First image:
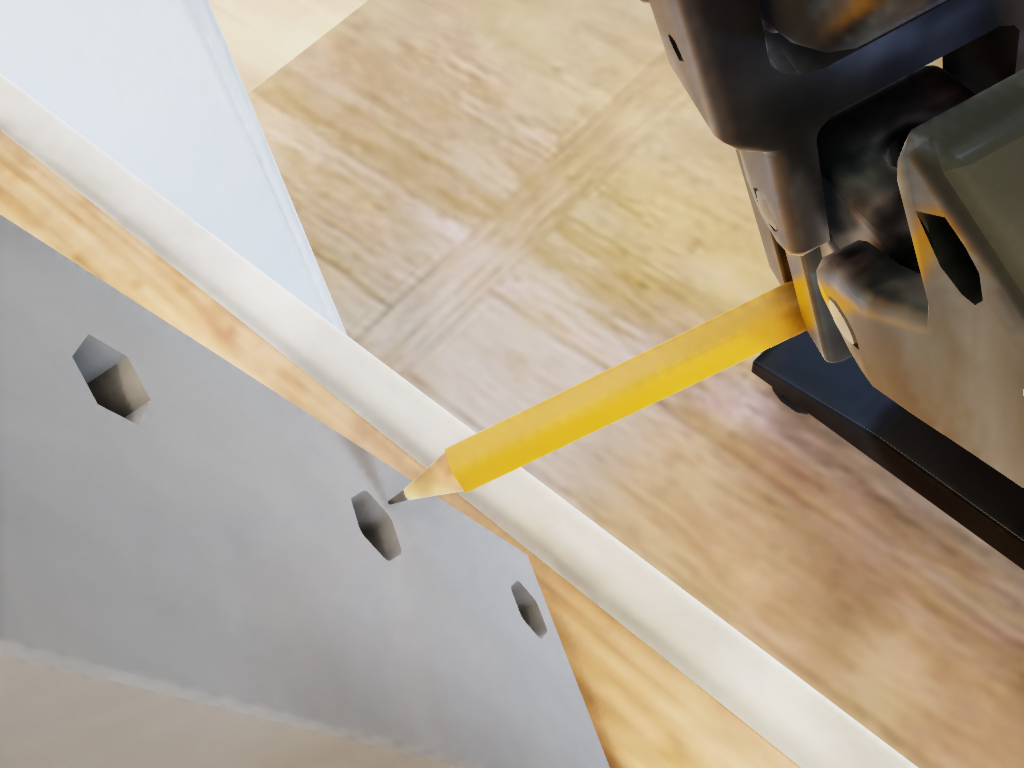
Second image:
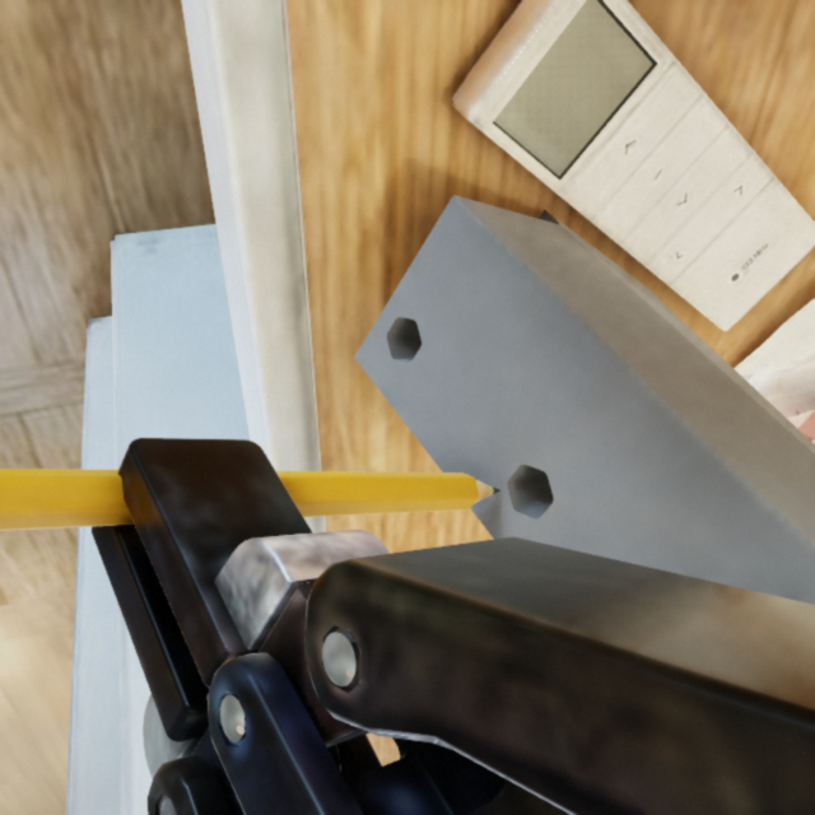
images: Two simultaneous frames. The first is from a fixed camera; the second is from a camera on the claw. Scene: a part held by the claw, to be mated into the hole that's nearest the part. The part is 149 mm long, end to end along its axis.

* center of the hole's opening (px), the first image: (376, 524)
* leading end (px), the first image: (388, 503)
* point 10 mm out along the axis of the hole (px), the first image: (433, 490)
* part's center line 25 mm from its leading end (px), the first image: (536, 431)
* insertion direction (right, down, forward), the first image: [-0.84, 0.51, 0.21]
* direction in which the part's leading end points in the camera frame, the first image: [-0.89, 0.44, 0.14]
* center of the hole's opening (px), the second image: (529, 491)
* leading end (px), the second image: (499, 490)
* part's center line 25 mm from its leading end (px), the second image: (421, 492)
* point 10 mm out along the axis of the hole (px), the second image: (502, 497)
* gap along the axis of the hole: 0.3 mm
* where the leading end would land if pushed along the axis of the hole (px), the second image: (500, 490)
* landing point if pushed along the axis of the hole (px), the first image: (386, 504)
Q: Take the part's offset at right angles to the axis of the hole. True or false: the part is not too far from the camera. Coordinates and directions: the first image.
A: False
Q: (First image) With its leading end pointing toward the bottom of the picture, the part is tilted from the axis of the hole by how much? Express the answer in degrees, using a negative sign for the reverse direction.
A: -5.0
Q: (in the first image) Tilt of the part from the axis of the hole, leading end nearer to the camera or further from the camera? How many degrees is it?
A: 4.0° nearer
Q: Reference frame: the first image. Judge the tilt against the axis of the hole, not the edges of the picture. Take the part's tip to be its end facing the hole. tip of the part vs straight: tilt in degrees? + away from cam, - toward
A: -4.0°
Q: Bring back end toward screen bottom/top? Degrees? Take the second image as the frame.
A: Toward screen bottom, 6.2°
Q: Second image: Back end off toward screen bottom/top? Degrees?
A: Toward screen top, 6.2°
